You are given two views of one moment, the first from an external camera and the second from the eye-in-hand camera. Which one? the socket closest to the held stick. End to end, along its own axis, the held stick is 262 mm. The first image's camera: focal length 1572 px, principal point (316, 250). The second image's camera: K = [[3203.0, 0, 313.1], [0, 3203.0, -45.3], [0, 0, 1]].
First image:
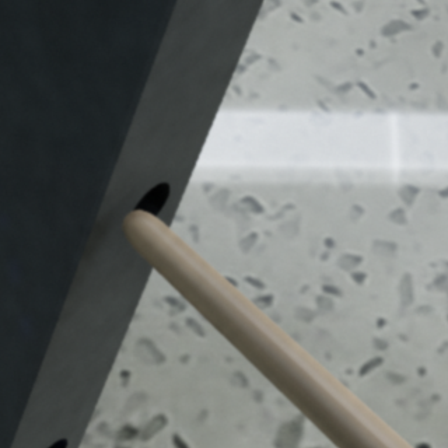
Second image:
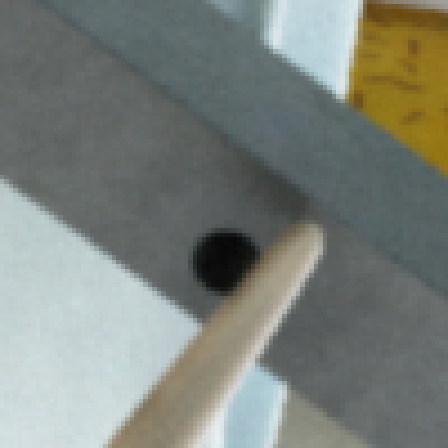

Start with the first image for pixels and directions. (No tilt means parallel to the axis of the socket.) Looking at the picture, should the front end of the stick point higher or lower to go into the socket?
lower
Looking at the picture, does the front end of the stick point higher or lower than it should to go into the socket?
higher
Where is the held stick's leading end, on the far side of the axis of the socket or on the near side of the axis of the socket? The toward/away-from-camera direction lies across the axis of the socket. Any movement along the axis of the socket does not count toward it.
near side
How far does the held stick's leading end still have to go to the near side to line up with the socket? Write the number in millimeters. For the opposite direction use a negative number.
-7.9
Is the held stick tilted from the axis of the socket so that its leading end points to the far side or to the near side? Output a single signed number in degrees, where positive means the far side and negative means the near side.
-5
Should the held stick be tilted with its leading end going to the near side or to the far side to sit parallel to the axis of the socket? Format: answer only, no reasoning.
far side
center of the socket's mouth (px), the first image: (149, 207)
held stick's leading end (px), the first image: (128, 216)
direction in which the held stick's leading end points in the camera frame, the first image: [-0.73, -0.66, 0.18]
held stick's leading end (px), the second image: (307, 235)
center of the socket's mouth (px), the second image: (227, 262)
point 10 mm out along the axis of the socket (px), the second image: (212, 302)
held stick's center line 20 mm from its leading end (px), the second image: (257, 303)
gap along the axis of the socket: 2.0 mm
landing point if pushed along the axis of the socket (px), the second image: (309, 227)
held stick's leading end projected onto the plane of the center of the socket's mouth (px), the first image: (113, 204)
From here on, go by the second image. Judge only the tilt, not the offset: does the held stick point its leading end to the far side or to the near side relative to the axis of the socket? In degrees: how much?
1° to the far side
